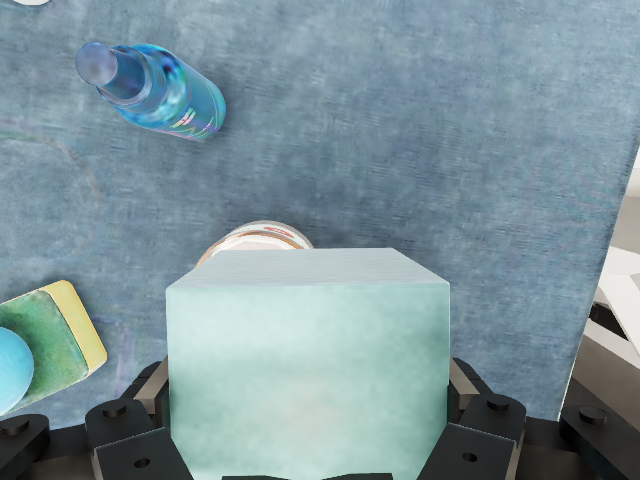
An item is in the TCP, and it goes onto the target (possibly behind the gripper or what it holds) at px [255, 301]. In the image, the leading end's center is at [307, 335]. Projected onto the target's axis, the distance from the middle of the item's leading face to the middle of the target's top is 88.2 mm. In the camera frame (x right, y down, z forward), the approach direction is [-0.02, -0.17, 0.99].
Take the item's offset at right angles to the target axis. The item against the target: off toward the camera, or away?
toward the camera
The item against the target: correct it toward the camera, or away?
away
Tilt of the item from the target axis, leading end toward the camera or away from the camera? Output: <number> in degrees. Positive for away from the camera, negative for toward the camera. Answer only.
5
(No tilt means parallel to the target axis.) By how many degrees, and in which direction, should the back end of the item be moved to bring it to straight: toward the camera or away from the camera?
5°, away from the camera
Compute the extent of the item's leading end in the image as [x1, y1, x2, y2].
[217, 247, 393, 421]
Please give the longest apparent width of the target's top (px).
141
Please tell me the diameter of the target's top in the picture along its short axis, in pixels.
133
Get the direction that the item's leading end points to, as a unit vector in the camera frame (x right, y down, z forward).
[-0.03, -0.09, 1.00]
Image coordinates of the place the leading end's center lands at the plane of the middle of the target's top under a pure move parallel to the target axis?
[308, 279]
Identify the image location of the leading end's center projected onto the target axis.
[229, 366]
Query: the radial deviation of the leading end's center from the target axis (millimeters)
34.7
